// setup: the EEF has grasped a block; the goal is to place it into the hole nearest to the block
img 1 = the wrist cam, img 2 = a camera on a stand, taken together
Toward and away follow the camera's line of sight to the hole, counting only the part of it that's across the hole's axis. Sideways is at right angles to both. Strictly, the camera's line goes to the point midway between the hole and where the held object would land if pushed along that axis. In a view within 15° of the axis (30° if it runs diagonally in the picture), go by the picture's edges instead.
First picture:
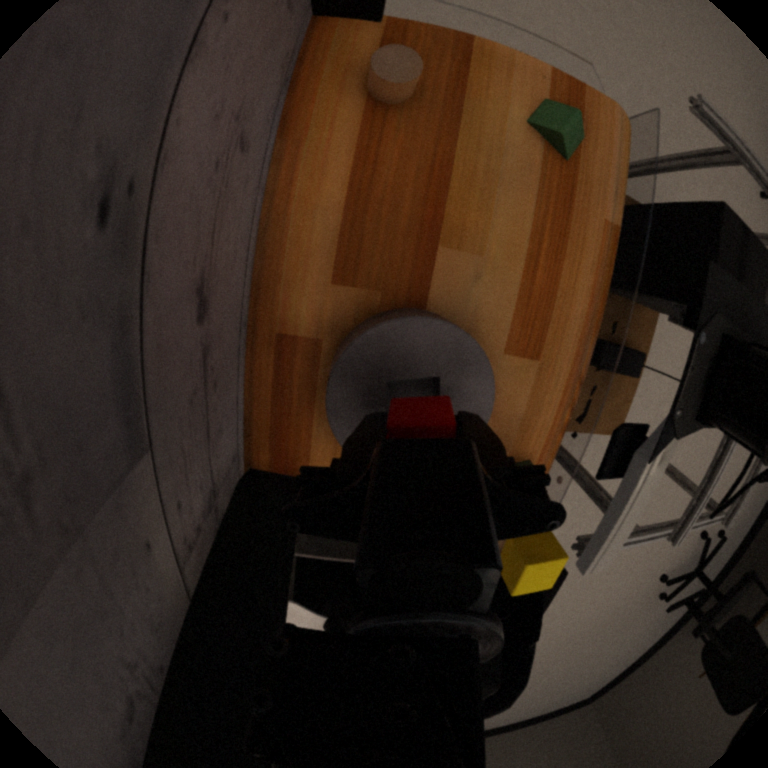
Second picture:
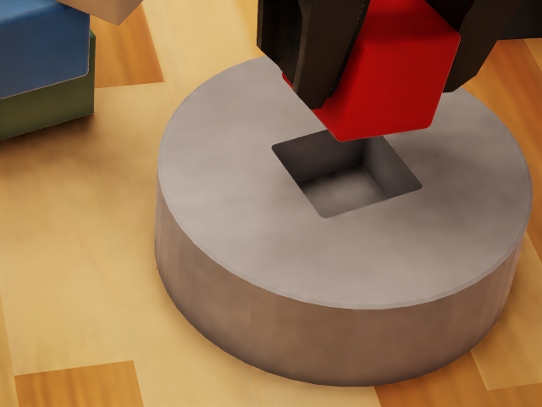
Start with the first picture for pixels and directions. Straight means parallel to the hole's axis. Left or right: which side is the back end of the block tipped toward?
Left
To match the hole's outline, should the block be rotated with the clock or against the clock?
with
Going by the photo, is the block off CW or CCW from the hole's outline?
It's off 2° CCW.
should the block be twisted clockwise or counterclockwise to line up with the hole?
clockwise
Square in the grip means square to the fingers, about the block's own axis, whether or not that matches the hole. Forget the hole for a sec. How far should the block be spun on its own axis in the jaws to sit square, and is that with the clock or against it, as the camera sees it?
3 degrees with the clock
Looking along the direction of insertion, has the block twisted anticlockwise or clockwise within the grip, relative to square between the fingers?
anticlockwise
